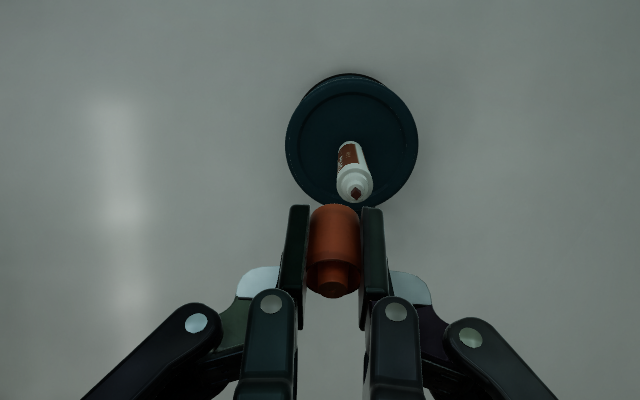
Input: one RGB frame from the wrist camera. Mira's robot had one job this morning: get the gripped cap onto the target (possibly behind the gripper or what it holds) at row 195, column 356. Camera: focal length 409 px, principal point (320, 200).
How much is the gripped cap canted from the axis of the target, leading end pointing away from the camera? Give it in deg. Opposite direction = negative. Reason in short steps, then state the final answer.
If it were straight, the gripped cap would be seen about 20° from end-on
It's seen about 45° from end-on
Its rear end leans 45 - 20 = 25° away from the camera, so its leading end points toward the camera
So: -25

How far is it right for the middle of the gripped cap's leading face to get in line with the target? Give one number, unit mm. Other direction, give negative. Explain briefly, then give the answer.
Leading end at (334, 221), target at (356, 195)
Gap along the axis ≈ 34.8 mm
Pushed straight on, it lands at (335, 195)
Its miss has a component of 20.6 px left
Scale that way ≈ 2.25 px/mm
Offset = 20.6 / 2.25 = 9.2 mm
So: +9.2

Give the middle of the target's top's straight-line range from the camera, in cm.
18.3 cm

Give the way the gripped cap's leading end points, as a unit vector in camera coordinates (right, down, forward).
[0.05, -0.67, 0.74]

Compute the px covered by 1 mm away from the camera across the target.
2.2

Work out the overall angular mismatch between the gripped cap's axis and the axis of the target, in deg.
26
